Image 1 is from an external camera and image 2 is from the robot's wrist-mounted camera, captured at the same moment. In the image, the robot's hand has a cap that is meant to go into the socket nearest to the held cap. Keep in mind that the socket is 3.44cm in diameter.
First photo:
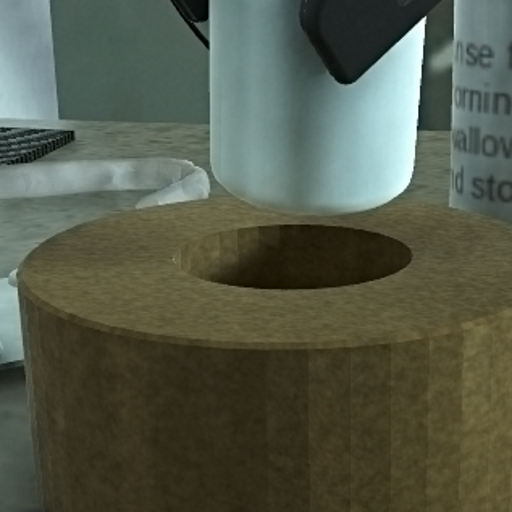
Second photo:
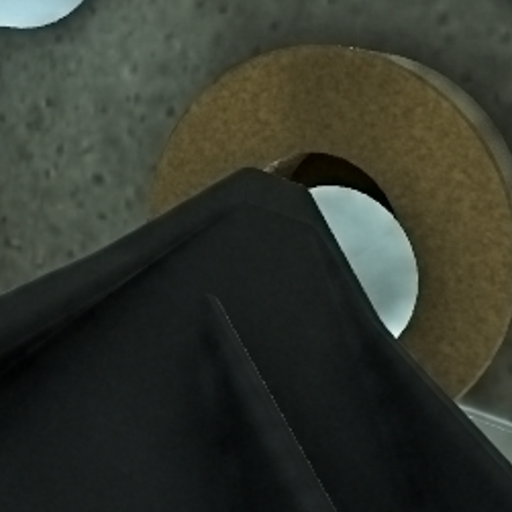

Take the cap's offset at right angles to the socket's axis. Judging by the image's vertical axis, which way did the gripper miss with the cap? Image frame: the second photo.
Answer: Down
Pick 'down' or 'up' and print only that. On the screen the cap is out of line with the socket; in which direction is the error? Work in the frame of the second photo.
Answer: down
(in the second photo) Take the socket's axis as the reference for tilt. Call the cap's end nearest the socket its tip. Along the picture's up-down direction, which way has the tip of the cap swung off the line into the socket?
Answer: Upward
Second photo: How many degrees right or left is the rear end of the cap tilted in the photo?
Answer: 10.4° left.
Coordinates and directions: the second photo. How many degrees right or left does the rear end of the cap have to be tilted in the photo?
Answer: 10.4° right.
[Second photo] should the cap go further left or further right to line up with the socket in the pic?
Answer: further left
